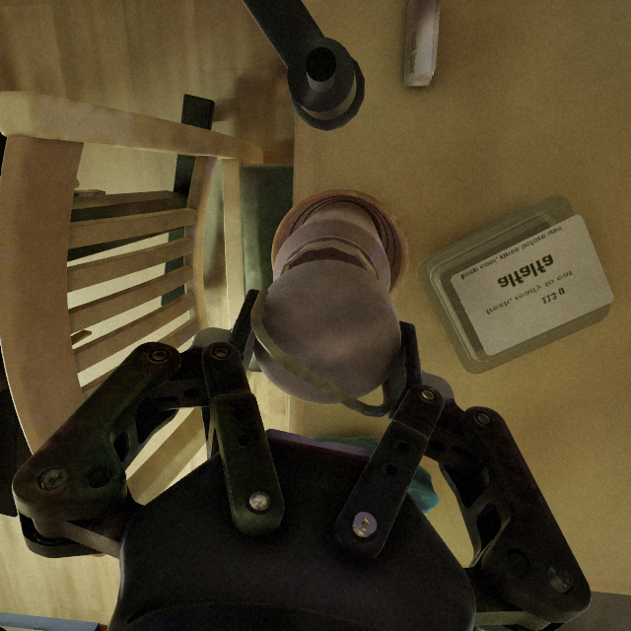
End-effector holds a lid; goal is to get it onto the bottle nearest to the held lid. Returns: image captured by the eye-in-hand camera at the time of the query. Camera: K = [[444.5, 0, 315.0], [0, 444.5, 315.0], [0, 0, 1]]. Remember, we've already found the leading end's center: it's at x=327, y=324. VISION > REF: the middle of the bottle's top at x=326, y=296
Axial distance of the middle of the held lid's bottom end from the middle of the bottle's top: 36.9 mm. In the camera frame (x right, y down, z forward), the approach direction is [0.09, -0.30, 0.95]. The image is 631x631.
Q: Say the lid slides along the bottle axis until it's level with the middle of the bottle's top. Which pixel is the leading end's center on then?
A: x=331, y=301
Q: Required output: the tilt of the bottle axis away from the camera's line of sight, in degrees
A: 15°
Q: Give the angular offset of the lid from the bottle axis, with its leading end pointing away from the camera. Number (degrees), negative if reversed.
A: -9
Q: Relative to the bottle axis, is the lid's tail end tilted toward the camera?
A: no
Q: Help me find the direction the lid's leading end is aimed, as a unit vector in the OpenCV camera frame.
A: [0.06, -0.45, 0.89]
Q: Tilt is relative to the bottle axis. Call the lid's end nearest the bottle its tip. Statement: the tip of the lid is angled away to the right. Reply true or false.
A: false
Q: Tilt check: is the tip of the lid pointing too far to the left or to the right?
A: left
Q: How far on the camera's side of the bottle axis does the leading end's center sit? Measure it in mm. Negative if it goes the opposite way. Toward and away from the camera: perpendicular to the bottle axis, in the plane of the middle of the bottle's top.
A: -2
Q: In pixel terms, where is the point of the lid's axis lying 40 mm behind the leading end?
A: x=323, y=378
